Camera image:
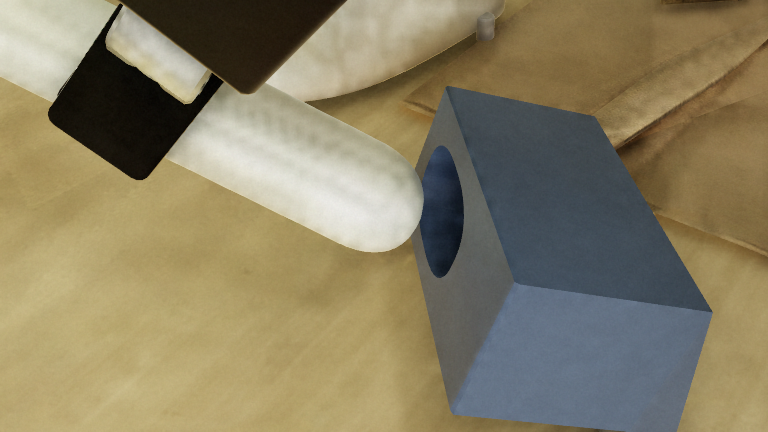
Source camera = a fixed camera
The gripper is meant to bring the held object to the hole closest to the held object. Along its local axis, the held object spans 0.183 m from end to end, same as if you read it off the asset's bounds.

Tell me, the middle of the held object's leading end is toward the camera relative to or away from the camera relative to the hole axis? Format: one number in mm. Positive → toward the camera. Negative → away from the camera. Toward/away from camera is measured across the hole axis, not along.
1.0
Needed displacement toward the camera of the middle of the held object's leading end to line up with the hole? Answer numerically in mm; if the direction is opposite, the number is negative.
-1.0
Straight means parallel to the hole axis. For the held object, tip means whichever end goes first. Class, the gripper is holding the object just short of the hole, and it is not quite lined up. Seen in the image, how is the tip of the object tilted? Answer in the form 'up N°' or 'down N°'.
down 17°
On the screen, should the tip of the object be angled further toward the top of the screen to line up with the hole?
Yes
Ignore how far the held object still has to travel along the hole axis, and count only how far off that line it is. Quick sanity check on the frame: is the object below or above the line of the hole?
Below
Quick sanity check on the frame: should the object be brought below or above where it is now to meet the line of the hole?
Above
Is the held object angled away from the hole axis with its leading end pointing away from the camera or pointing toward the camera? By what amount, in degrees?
toward, 6 degrees
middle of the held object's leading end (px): [419, 219]
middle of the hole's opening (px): [439, 209]
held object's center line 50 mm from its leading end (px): [203, 113]
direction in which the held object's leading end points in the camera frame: [0.89, 0.43, 0.16]
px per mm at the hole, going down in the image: 4.6
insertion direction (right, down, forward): [0.95, 0.15, 0.27]
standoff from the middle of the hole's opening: 4.6 mm
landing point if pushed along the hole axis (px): [438, 223]
